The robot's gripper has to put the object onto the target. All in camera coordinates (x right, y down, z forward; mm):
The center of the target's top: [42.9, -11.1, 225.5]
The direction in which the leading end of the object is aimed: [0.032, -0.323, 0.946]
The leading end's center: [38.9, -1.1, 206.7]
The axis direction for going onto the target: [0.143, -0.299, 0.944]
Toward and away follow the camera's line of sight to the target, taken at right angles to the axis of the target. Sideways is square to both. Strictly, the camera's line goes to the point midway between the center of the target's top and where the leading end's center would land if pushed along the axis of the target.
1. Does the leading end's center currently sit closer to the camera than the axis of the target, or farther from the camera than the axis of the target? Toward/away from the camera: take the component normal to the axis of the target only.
farther

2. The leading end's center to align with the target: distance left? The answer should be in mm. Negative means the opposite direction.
-1.7

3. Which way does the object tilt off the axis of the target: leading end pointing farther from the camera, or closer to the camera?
closer

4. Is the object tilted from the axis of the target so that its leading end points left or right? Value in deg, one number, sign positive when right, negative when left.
-6
